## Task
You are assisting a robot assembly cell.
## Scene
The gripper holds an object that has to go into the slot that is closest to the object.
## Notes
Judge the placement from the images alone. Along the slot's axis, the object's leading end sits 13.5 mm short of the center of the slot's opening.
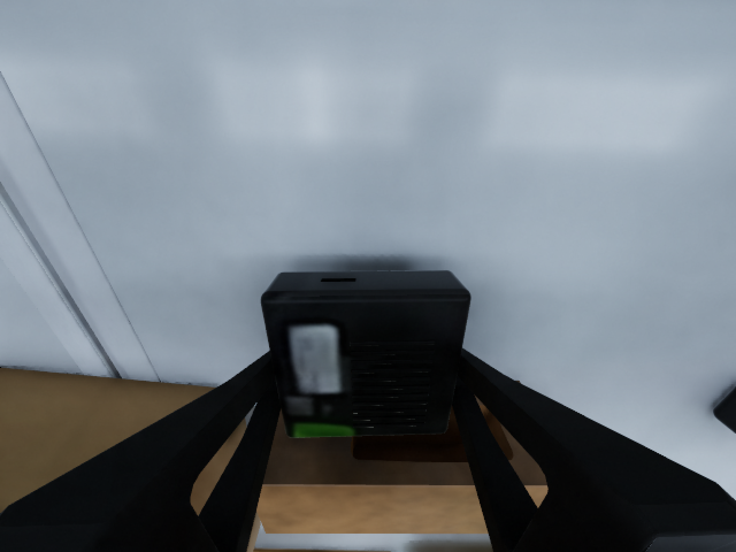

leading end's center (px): (366, 416)
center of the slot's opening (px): (427, 430)
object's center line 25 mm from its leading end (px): (366, 376)
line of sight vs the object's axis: 38 degrees
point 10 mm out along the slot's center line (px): (430, 418)
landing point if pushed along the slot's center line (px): (366, 433)
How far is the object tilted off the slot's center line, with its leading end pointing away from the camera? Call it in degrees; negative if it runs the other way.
-4
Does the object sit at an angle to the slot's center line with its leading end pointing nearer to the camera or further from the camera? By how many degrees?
4 degrees nearer
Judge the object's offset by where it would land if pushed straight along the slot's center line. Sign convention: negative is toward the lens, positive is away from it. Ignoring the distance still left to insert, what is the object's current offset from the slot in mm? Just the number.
-9
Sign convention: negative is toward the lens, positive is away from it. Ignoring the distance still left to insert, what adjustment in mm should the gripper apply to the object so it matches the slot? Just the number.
9
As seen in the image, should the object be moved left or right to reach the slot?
Right
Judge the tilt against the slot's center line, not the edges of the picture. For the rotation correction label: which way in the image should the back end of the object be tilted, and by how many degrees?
Right, 2°
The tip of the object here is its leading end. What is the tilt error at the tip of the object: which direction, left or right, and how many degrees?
Right, 2°
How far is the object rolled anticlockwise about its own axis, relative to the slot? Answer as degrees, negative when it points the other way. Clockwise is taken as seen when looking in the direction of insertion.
1
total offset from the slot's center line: 31 mm
